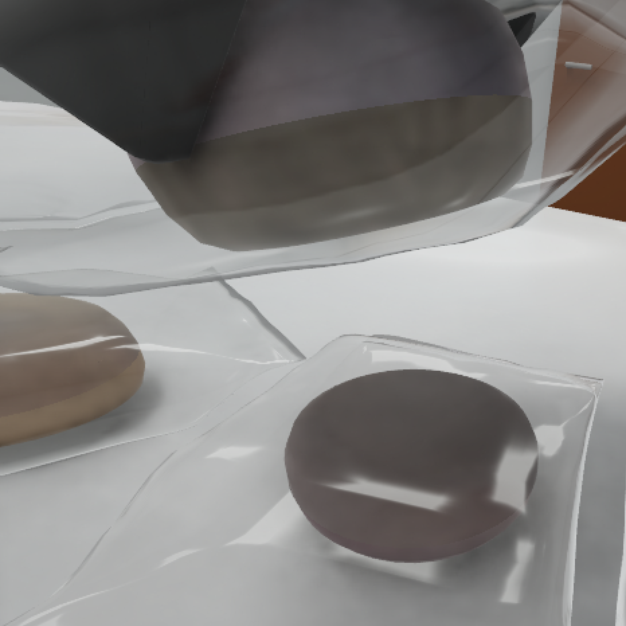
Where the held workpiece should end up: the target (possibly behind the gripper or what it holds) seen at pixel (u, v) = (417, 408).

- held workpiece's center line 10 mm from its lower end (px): (342, 133)
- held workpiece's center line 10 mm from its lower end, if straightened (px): (363, 133)

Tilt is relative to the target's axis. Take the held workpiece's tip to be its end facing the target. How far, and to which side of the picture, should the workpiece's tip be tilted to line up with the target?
13° to the left

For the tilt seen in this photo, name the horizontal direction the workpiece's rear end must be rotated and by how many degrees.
Right, 13°
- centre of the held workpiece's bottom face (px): (375, 237)

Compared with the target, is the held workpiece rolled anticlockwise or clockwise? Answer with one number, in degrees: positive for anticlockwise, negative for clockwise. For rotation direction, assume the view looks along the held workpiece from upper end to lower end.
-2

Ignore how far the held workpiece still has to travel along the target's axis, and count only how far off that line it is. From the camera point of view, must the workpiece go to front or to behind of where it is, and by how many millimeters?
To front, 5.6 mm

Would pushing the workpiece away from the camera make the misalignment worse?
Yes
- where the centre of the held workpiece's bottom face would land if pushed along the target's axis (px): (393, 390)
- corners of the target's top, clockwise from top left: (143, 465), (348, 325), (585, 373), (546, 565)

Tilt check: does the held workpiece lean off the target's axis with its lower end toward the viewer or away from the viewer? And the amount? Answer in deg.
8° toward

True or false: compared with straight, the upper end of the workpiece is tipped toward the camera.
False
